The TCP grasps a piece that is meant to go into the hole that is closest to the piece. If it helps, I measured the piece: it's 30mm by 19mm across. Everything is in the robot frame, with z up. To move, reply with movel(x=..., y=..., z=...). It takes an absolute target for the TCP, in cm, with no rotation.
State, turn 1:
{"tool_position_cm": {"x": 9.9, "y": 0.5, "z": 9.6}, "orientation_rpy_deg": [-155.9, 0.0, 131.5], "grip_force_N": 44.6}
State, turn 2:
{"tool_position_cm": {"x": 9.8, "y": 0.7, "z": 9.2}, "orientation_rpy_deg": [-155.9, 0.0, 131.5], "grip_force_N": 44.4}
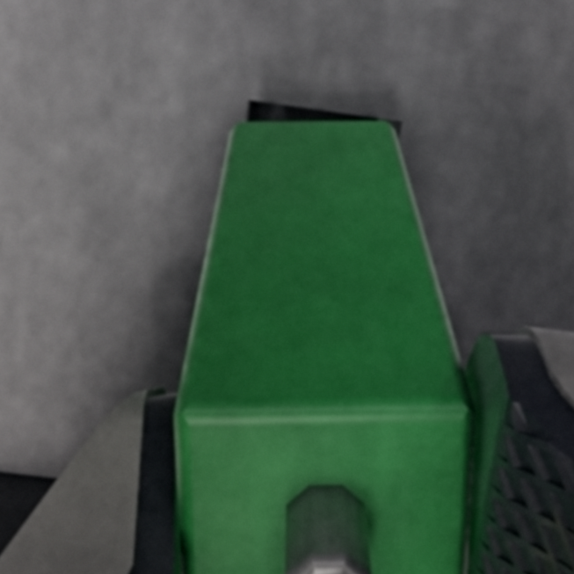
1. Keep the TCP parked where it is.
movel(x=9.8, y=0.7, z=9.2)
